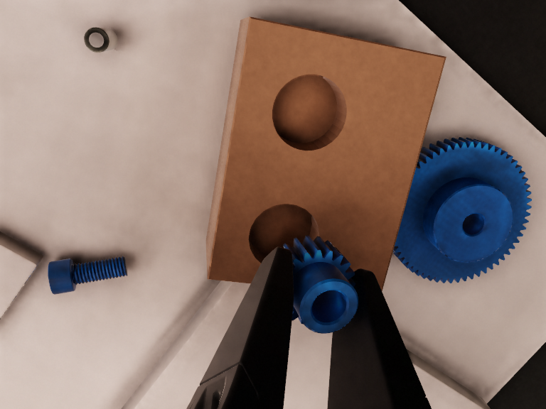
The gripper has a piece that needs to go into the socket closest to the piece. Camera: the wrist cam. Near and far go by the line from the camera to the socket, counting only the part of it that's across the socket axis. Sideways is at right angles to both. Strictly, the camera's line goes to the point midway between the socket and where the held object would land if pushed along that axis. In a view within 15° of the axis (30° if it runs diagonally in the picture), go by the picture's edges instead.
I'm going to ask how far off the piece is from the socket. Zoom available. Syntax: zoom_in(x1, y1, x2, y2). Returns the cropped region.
zoom_in(140, 130, 350, 340)
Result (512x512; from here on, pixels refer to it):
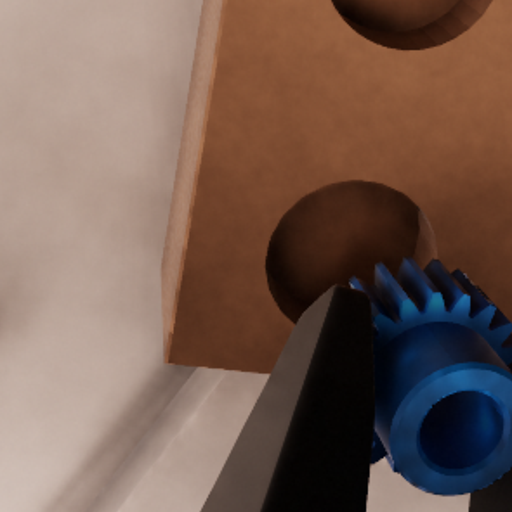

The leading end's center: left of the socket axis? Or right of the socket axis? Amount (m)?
right, 0.0017 m

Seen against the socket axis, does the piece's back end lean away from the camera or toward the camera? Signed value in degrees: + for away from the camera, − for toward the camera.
2.6

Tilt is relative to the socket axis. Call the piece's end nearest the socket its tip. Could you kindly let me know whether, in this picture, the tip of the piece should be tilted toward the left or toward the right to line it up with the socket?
The tip should be tilted toward the right.

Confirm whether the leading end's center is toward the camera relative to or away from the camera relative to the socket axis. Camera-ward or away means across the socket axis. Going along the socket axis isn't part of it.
toward

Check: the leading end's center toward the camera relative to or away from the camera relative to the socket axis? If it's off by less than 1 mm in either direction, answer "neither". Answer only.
toward
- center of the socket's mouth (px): (352, 262)
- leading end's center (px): (402, 344)
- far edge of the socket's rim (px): (383, 333)
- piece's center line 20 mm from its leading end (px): (461, 429)
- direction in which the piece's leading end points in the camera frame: [-0.24, -0.31, 0.92]
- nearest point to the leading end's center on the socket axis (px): (395, 364)
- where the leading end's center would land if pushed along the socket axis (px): (358, 245)
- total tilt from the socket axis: 5.9 deg
